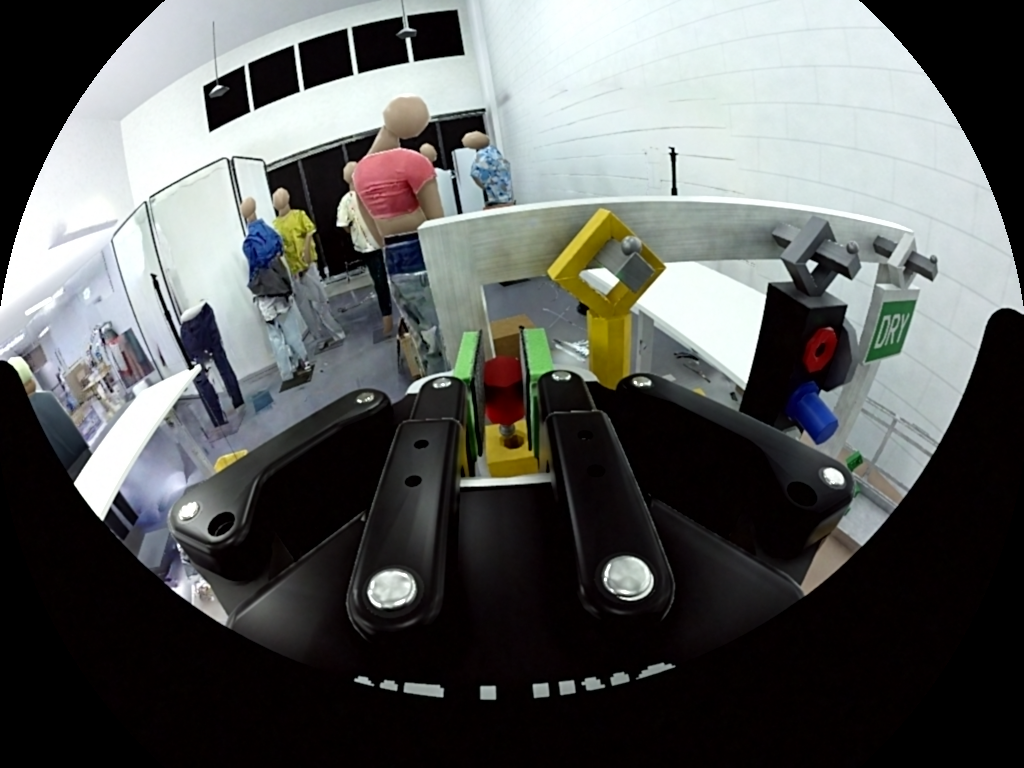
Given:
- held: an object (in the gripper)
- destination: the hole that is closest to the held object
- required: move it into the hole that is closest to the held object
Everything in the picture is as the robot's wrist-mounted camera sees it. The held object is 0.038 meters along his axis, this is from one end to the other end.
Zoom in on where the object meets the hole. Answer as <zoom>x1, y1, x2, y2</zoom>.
<zoom>470, 360, 580, 470</zoom>
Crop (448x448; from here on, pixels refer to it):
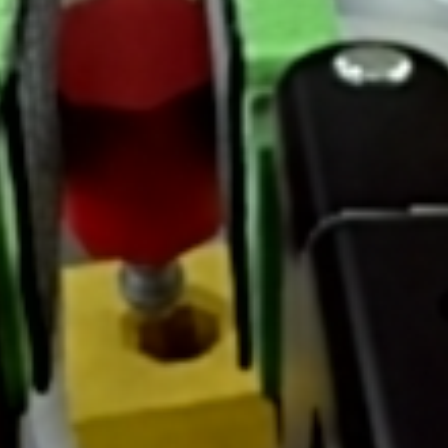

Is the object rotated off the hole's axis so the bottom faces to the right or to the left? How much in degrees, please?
left, 4°

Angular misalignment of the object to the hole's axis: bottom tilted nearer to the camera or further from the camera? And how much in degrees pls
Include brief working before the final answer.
If it were straight, the object would be seen about 48° from end-on
It's seen about 37° from end-on
Its rear end leans 48 - 37 = 11° nearer to the camera, so its bottom points further from the camera
=> further, 11°
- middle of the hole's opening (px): x=176, y=323
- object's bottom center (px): x=154, y=308
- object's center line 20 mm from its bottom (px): x=142, y=181
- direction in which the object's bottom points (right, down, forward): [0.05, 0.71, 0.71]
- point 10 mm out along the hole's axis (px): x=163, y=252
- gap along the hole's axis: 2.8 mm
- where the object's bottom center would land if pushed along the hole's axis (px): x=158, y=327
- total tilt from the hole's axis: 12°
